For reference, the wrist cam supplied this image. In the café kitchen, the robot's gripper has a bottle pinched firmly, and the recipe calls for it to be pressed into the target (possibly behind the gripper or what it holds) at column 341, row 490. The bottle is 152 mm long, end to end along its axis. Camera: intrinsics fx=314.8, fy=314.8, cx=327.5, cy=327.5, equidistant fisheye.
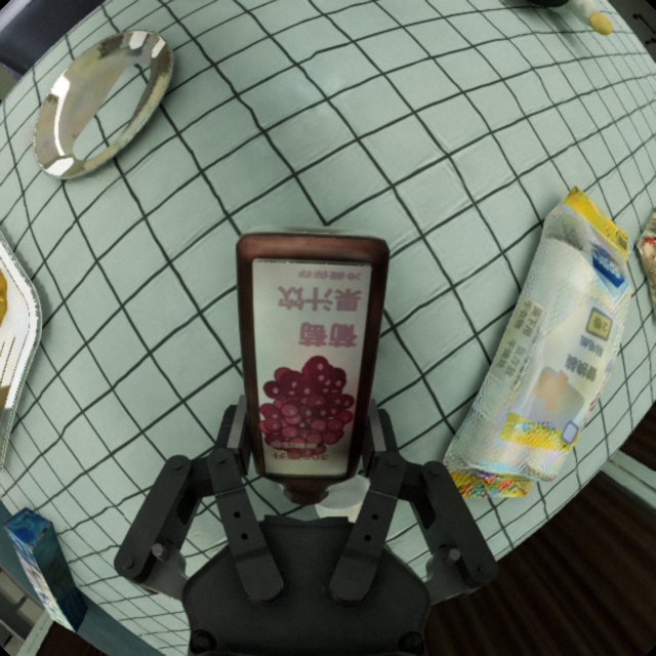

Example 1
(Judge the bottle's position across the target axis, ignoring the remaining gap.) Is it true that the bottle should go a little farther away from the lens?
No
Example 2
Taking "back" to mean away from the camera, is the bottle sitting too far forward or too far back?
too far back
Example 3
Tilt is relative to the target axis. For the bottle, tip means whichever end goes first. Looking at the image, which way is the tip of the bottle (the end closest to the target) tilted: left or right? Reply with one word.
left
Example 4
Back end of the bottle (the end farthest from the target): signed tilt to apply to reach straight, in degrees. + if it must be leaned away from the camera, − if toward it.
18°
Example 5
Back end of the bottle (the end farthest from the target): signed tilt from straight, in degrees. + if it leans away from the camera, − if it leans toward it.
-18°
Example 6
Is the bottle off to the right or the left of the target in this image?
The left
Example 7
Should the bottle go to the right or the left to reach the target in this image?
The right
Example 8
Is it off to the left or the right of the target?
left
